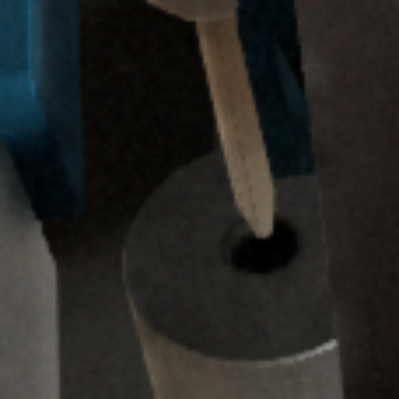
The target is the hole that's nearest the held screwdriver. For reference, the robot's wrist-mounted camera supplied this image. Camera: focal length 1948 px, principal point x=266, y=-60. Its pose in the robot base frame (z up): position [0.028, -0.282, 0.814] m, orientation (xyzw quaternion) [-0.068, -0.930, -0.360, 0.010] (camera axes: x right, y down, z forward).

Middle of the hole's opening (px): x=262, y=244
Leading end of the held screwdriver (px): x=263, y=232
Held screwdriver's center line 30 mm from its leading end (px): x=219, y=34
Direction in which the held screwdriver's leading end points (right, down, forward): [0.13, 0.71, 0.69]
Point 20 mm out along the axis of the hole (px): x=237, y=117
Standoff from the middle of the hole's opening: 4.7 mm
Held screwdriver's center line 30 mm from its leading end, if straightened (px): x=224, y=28
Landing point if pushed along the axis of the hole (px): x=268, y=261
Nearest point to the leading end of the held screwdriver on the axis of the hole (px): x=256, y=216
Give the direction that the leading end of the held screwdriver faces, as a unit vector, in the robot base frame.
[-0.02, 1.00, -0.02]
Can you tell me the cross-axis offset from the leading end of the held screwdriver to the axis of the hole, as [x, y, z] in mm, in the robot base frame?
[0.5, 0.0, -2.3]
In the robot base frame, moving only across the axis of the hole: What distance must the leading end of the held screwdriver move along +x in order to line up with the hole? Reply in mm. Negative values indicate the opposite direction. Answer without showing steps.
0.5
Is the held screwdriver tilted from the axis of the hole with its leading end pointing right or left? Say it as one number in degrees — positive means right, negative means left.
1
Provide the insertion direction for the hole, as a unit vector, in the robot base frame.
[0.00, 1.00, 0.00]
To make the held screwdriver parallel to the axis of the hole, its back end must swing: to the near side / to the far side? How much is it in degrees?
Far side, 1°
